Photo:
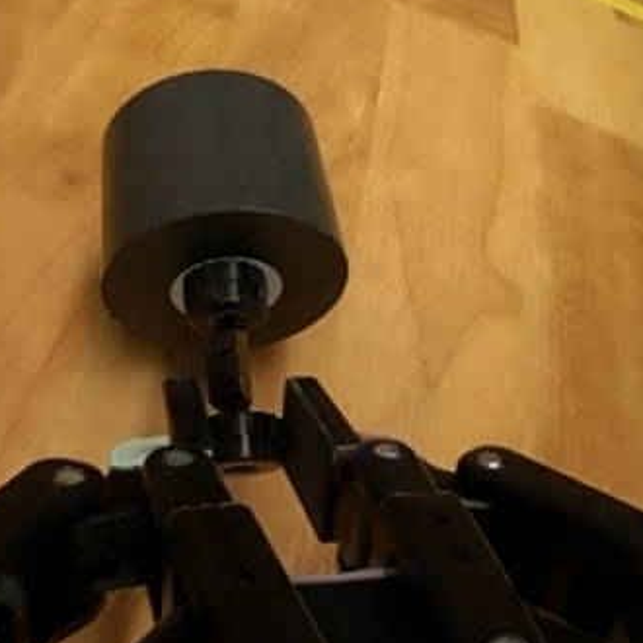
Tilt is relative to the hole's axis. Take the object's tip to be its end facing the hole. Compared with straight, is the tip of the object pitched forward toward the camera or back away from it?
The tip is pitched forward toward the camera.
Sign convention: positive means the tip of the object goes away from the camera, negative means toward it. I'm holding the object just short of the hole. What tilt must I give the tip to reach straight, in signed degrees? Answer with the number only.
9
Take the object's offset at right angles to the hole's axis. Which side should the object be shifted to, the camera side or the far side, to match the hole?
The far side, 8.9 mm.
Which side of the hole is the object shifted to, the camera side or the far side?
The camera side, 8.9 mm.
